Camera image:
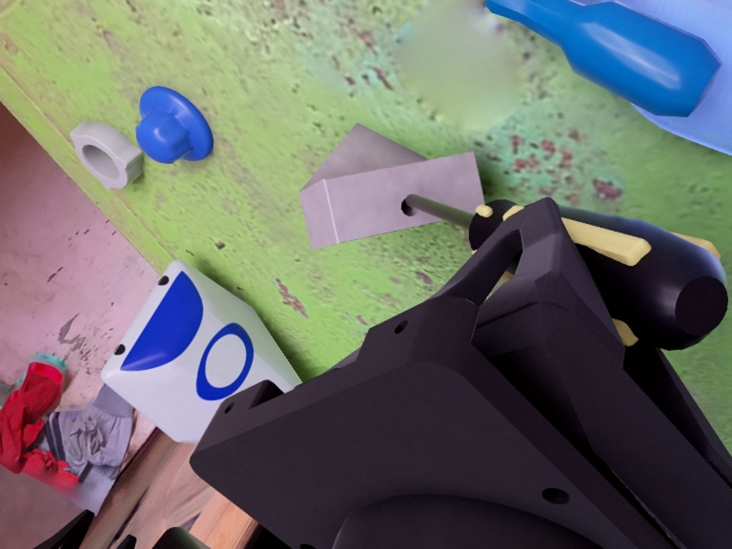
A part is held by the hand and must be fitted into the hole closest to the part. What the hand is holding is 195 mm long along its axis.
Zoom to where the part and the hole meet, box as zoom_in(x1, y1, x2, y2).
zoom_in(360, 140, 460, 240)
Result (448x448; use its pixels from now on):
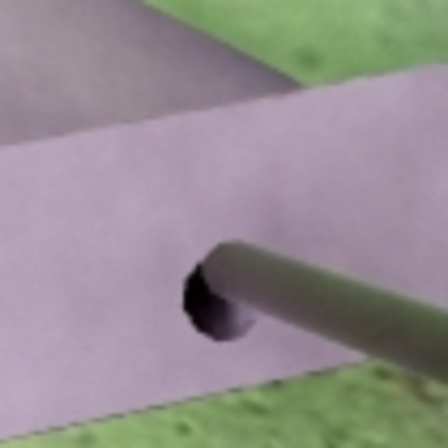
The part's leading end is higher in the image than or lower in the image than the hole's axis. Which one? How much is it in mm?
4 mm higher
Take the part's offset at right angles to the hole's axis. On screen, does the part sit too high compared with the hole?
Yes
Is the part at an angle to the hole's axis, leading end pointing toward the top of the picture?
yes
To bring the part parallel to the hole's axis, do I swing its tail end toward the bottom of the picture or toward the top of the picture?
up
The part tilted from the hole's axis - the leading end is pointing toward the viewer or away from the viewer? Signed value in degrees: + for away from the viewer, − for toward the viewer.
+9
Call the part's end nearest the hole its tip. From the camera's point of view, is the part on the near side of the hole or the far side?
The near side.
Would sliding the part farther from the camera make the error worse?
No
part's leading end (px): x=202, y=258
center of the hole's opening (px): x=222, y=299
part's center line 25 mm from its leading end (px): x=281, y=288
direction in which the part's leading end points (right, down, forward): [-0.24, -0.21, 0.95]
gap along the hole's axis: 6 mm
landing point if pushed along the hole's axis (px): x=179, y=266
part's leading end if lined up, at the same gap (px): x=245, y=292
